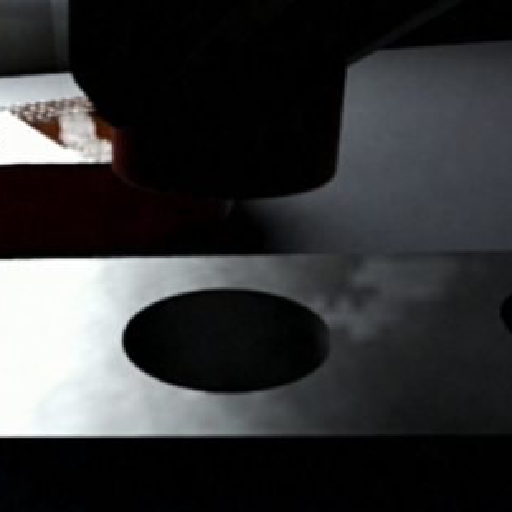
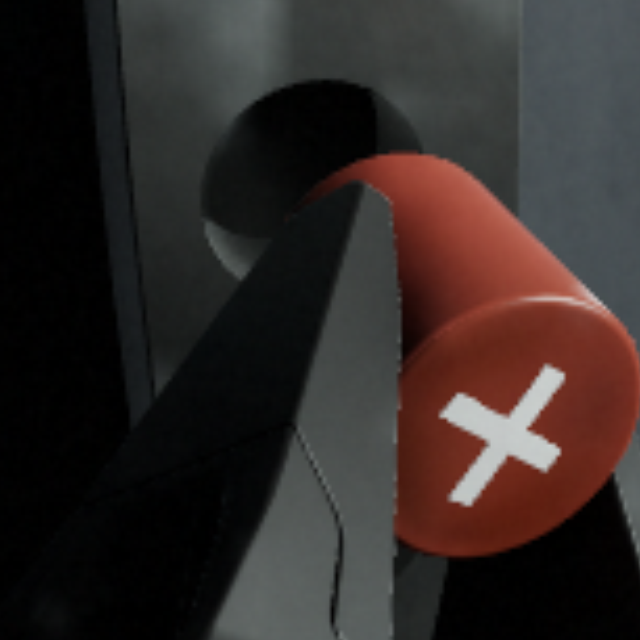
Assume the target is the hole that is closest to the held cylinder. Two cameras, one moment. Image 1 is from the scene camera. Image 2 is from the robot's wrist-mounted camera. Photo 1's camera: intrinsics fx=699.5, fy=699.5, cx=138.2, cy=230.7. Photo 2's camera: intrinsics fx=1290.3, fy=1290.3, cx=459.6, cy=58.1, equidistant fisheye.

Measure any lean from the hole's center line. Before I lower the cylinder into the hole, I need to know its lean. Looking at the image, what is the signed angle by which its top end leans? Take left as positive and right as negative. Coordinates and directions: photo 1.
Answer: -2.7°
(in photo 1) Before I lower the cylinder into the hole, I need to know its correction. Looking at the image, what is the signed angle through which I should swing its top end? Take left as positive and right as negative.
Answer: 2.7°
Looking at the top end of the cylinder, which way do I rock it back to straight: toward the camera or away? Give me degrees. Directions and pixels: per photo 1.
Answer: Toward the camera, 2.6°
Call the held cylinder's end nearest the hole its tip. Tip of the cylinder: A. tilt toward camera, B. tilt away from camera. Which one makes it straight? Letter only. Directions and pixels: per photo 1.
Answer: B
